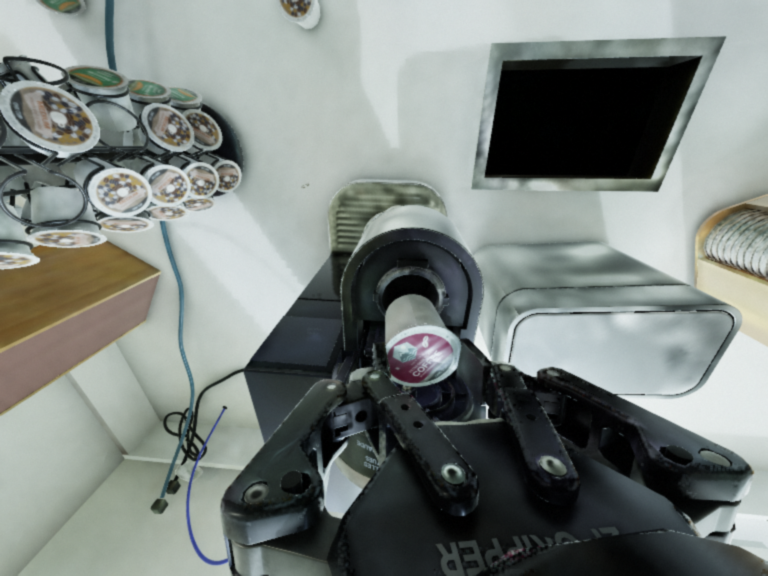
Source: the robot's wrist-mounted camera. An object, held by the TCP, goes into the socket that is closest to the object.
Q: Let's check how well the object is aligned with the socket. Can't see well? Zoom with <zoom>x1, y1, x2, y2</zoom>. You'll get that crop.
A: <zoom>350, 250, 470, 370</zoom>
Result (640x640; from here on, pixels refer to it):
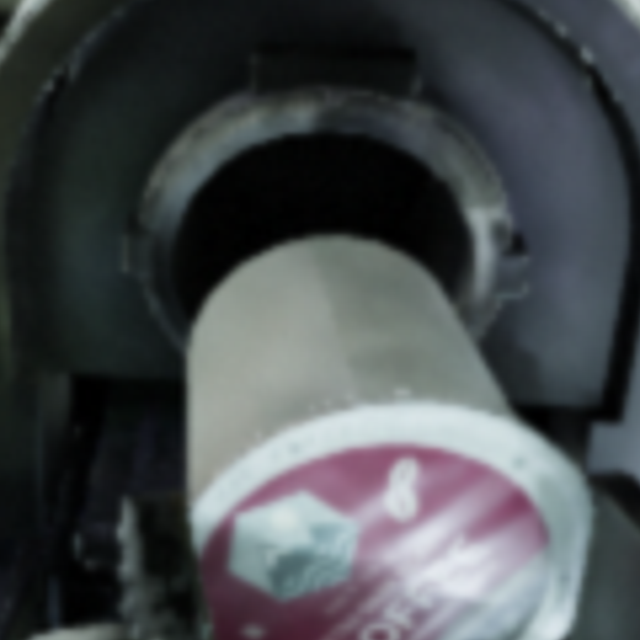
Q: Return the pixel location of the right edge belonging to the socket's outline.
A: (475, 268)
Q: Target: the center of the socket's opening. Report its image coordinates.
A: (322, 267)
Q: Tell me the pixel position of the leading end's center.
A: (320, 347)
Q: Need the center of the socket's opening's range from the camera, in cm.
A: 22.3 cm
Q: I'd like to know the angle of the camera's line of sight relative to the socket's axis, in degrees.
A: 30°
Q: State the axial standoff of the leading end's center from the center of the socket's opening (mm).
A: 23 mm
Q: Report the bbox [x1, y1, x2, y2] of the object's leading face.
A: [187, 233, 452, 451]
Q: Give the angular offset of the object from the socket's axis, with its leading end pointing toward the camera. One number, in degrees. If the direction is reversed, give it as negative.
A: 3
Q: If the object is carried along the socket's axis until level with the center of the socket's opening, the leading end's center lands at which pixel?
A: (321, 267)
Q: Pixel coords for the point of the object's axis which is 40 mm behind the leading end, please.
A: (375, 549)
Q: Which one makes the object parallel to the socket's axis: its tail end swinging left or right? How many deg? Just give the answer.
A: Left, 9°
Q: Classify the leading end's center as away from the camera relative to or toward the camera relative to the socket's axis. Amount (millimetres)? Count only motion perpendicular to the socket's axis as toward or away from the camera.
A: 0 mm
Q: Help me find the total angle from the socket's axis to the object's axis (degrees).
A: 10°
